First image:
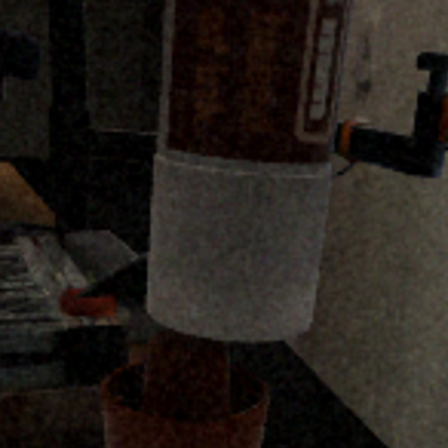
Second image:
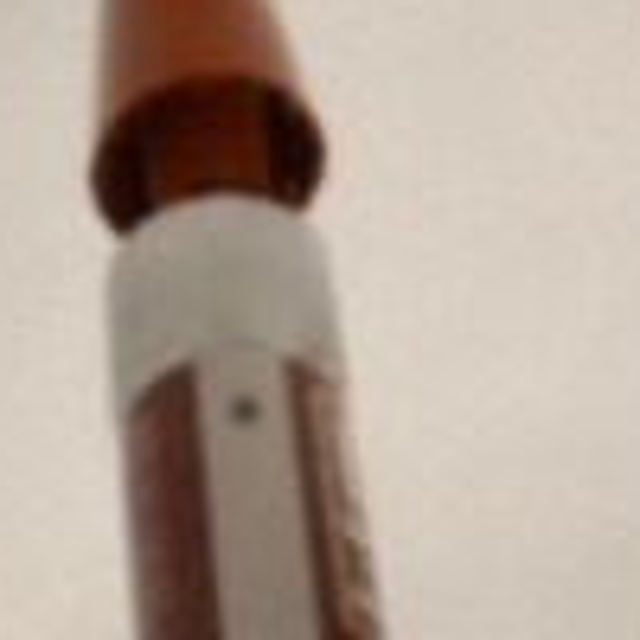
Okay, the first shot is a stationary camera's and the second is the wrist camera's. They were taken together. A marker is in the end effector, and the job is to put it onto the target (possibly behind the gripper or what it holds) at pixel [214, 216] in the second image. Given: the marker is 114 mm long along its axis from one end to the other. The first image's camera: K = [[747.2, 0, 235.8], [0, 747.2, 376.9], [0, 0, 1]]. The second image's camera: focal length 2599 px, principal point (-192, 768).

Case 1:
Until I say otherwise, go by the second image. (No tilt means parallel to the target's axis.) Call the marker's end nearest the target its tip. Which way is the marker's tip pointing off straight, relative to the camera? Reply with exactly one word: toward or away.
toward

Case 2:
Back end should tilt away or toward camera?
toward

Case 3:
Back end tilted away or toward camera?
away

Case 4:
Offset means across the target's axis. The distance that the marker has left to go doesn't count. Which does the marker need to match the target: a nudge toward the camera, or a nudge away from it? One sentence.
It needs a nudge toward the camera.

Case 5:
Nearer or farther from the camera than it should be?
farther

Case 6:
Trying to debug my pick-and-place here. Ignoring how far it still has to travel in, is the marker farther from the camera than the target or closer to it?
Farther
